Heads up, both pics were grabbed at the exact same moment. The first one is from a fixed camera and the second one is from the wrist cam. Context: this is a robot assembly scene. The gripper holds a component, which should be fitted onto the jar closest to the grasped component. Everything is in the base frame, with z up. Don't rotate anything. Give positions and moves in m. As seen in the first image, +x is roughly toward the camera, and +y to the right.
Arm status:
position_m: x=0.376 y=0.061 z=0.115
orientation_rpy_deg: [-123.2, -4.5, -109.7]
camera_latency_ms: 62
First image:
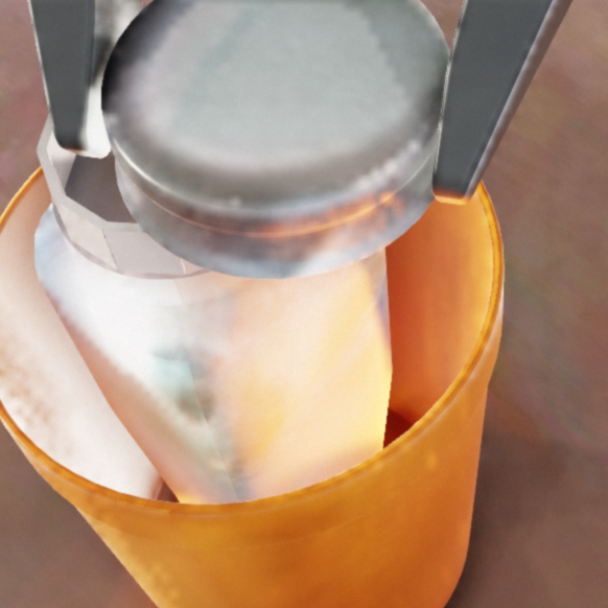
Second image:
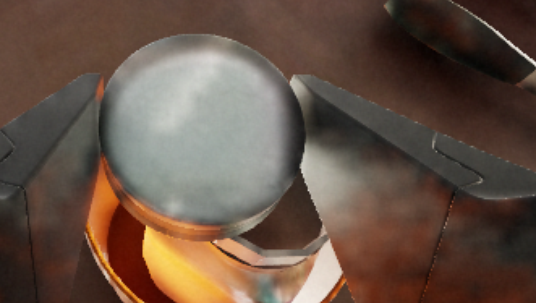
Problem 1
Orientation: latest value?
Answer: [-123.2, -4.5, -109.7]
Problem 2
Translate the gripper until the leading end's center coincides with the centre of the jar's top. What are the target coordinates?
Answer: x=0.365 y=0.046 z=0.111
